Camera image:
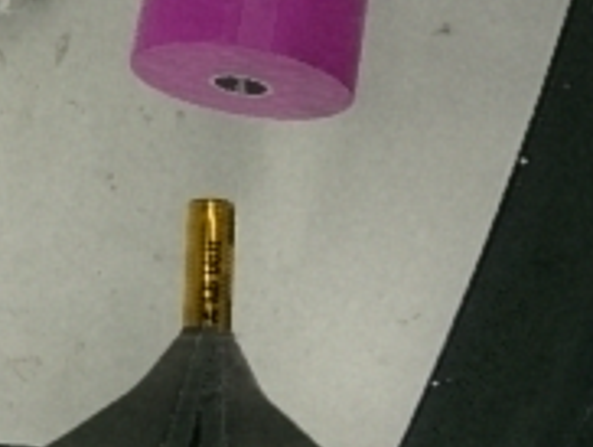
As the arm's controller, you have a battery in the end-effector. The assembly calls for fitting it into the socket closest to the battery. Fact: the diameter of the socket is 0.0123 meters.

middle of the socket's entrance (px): (240, 85)
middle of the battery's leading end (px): (211, 202)
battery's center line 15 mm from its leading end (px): (208, 274)
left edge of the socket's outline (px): (213, 80)
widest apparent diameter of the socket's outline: 54 px
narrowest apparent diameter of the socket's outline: 16 px
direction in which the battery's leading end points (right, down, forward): [0.03, -0.99, 0.17]
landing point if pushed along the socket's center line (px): (234, 71)
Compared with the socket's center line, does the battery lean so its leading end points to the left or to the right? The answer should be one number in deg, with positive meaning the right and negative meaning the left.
-8
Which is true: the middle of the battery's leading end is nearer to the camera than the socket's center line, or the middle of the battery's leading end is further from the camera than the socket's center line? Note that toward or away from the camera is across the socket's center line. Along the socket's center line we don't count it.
nearer
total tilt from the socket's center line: 8°
